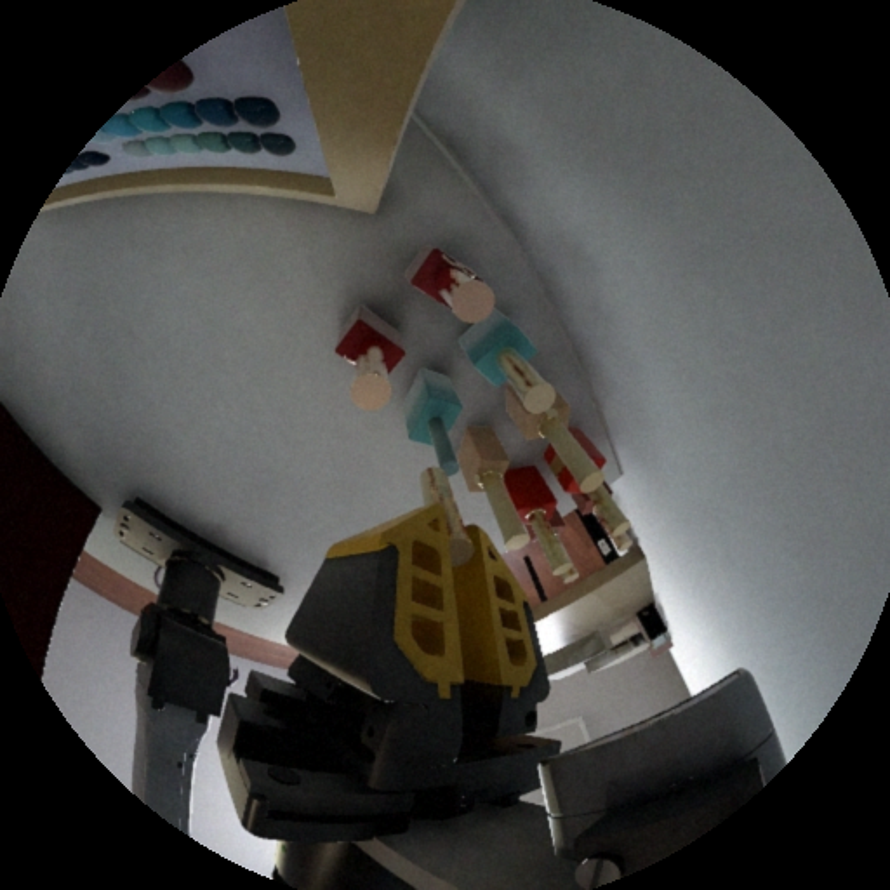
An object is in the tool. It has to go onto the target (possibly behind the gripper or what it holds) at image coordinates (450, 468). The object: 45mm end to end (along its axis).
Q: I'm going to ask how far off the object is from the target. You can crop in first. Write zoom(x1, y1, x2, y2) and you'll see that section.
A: zoom(340, 410, 520, 590)
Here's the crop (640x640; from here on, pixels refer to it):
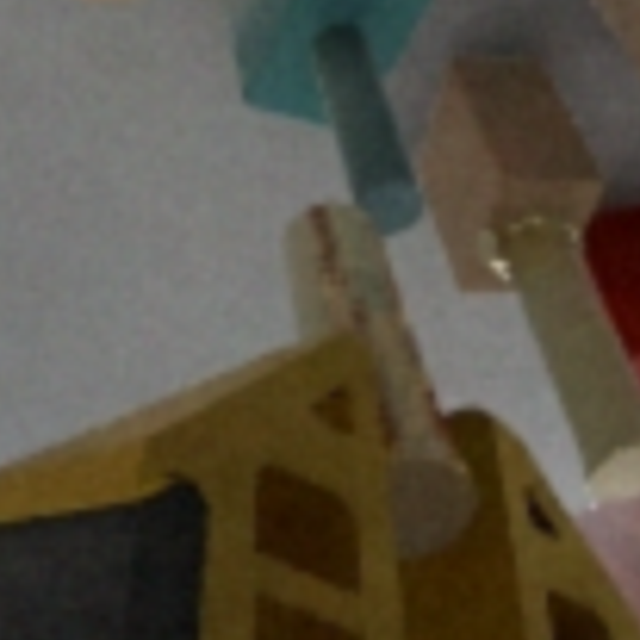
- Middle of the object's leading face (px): (330, 243)
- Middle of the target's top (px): (391, 209)
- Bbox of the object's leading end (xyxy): [280, 202, 379, 283]
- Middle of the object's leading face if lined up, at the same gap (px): (400, 238)
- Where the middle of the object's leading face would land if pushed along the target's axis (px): (322, 213)
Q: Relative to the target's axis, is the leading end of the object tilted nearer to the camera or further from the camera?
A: Further
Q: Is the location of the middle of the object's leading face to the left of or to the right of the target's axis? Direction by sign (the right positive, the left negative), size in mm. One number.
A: -9
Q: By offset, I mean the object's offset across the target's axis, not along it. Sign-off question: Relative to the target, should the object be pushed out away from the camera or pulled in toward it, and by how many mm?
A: Out away from the camera, 3 mm
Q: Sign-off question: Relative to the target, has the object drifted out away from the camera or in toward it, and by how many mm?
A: In toward the camera, 3 mm
